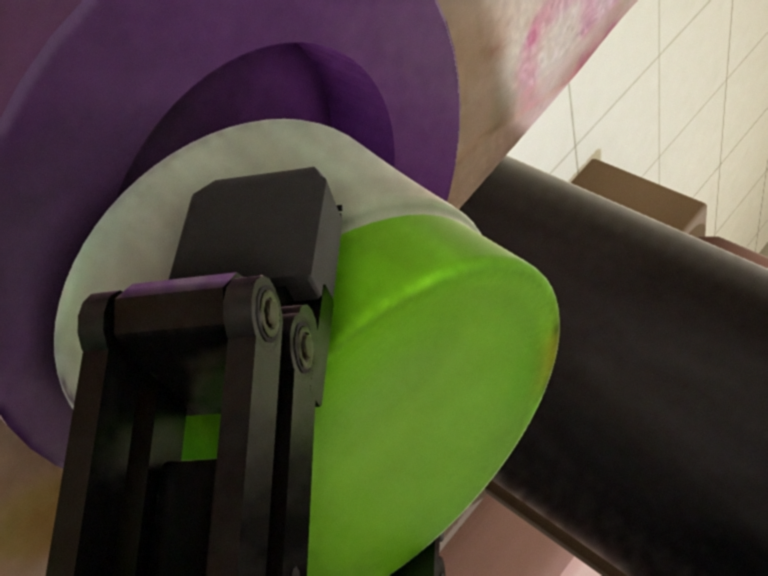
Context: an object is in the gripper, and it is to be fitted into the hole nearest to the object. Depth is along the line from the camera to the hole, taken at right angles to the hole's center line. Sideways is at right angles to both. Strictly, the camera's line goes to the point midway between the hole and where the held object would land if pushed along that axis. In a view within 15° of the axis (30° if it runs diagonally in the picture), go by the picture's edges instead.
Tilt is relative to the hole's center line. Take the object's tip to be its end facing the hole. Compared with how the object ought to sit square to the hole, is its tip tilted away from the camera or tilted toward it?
Away from the camera
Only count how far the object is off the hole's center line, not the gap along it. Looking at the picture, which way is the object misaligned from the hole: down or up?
Down
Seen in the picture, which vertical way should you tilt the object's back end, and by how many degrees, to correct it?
Up, 7.9°
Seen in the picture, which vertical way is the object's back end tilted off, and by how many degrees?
Down, 7.9°
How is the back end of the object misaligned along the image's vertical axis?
Tilted down
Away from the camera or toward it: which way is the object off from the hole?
toward
